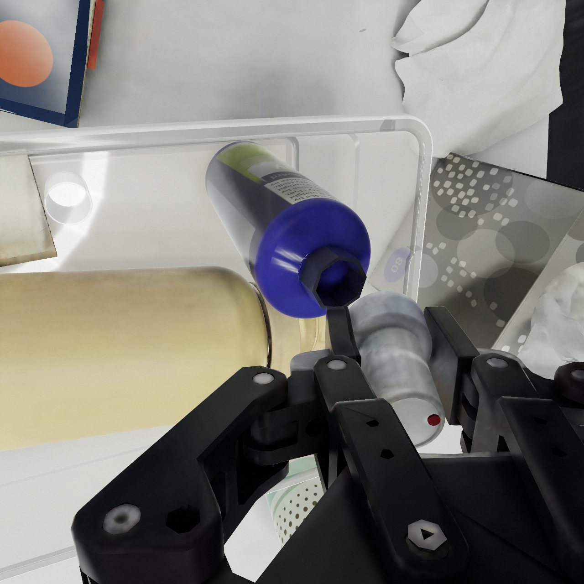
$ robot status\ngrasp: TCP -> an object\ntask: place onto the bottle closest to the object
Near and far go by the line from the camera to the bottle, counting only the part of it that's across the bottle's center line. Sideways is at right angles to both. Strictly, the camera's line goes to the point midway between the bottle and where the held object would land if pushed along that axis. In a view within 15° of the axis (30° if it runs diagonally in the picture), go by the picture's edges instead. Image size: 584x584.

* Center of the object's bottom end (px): (382, 327)
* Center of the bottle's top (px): (340, 284)
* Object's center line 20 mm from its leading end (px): (394, 361)
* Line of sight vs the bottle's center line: 37 degrees
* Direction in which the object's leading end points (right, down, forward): [-0.02, -0.45, 0.89]
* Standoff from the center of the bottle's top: 26.4 mm
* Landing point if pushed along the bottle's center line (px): (345, 295)
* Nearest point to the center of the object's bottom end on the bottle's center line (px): (376, 315)
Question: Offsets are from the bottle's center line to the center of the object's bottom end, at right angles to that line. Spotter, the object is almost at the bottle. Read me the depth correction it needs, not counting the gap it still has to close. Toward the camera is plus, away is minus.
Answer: +5.4 mm
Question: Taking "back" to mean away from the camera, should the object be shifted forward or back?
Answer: forward
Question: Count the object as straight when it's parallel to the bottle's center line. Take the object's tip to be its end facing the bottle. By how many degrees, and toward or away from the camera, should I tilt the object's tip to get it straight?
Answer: 15 degrees, toward the camera.
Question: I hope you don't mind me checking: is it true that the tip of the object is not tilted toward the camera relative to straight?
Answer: Yes
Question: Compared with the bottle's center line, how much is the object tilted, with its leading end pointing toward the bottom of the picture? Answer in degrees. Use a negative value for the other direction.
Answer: -16
